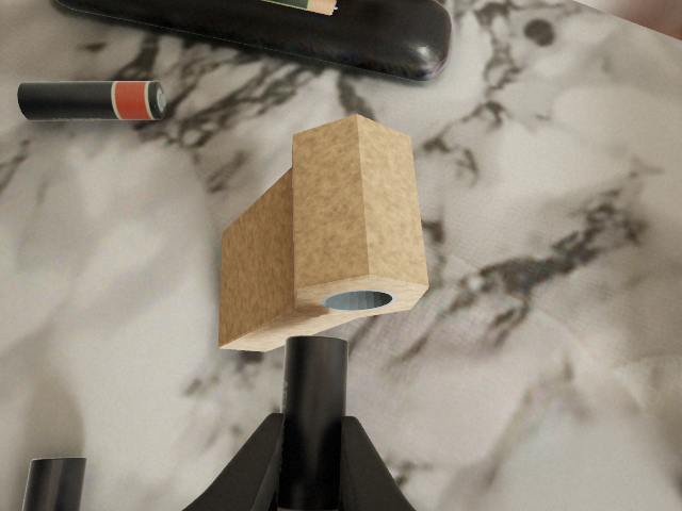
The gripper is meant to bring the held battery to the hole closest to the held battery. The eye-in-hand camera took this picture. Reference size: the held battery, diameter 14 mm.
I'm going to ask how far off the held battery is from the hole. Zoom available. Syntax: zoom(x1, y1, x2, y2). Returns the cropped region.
zoom(110, 161, 460, 511)
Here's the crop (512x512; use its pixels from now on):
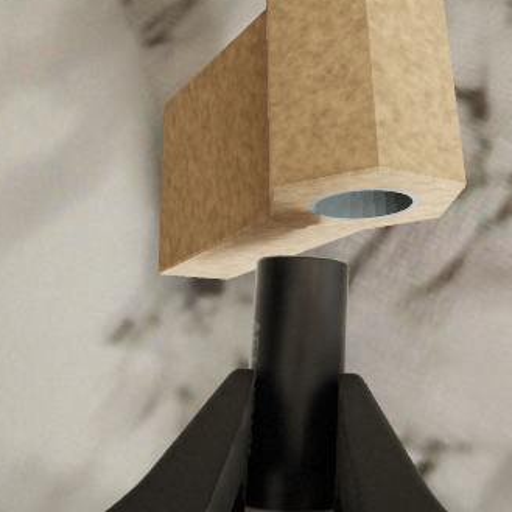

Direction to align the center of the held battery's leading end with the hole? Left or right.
right

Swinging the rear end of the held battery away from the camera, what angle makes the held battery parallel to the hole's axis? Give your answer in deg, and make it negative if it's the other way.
-5

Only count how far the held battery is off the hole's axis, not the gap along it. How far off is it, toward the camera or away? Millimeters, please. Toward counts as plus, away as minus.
-1.6 mm

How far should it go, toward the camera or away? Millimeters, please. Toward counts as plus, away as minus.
+1.6 mm

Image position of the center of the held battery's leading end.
(303, 260)

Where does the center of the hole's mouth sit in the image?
(363, 205)

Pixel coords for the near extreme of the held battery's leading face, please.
(300, 254)

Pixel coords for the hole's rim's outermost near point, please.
(364, 190)

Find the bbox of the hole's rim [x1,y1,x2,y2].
[313, 190, 413, 218]

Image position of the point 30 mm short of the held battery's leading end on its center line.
(291, 475)

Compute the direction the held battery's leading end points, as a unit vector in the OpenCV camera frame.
[0.04, -0.96, 0.28]

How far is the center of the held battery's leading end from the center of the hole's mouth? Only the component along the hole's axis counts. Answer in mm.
7.8 mm

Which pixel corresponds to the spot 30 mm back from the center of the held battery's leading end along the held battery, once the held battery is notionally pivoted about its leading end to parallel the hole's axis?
(310, 477)

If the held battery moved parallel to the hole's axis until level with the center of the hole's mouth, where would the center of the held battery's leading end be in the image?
(301, 211)
